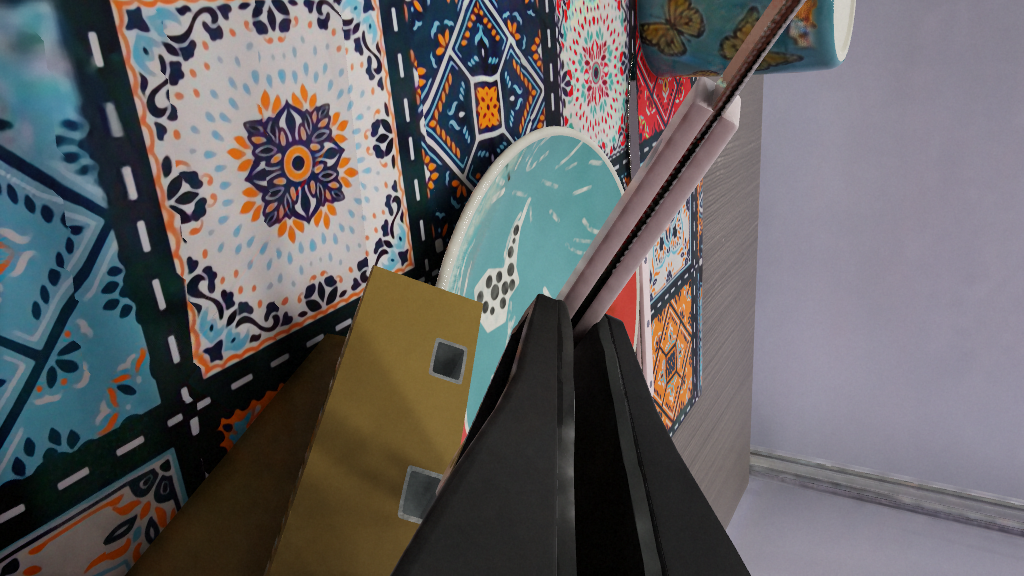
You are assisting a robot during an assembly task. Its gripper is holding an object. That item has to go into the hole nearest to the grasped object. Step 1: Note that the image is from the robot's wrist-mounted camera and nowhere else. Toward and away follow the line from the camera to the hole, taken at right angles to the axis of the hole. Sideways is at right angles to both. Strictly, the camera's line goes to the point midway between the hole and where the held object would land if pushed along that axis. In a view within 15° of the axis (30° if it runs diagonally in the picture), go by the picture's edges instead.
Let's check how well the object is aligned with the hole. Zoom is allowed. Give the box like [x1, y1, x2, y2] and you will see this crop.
[370, 440, 500, 570]
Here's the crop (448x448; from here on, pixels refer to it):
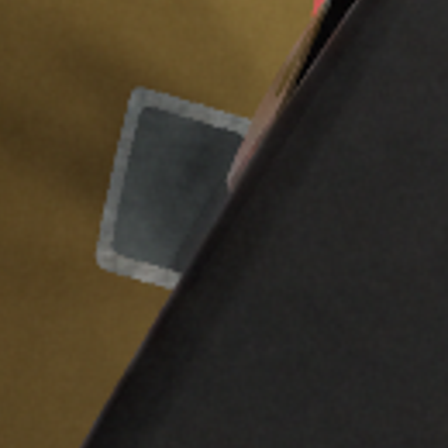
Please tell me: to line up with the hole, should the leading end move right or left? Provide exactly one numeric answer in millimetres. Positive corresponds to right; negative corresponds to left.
-5.7
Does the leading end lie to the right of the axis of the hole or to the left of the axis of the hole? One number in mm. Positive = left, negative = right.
-5.7
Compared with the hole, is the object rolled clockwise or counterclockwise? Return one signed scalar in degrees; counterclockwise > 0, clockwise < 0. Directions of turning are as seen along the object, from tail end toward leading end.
-12
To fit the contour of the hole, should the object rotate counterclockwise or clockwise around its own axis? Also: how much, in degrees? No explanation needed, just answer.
Counterclockwise, 12°
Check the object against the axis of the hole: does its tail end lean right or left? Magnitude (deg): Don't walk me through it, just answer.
Right, 1°
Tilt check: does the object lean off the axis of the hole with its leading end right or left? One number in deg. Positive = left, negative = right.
1
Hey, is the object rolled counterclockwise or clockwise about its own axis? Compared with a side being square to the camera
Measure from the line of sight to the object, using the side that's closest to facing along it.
Counterclockwise
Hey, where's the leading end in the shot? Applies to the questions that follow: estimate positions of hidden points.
(286, 173)
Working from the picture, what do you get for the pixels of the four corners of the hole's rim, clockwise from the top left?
(140, 103), (248, 135), (222, 285), (108, 252)
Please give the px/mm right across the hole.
14.0
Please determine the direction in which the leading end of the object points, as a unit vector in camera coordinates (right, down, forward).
[-0.39, 0.68, 0.62]
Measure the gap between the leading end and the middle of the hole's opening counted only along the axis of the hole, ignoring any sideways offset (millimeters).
6.1 mm
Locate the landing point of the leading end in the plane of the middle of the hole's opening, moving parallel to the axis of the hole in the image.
(258, 217)
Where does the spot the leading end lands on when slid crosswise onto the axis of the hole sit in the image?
(206, 147)
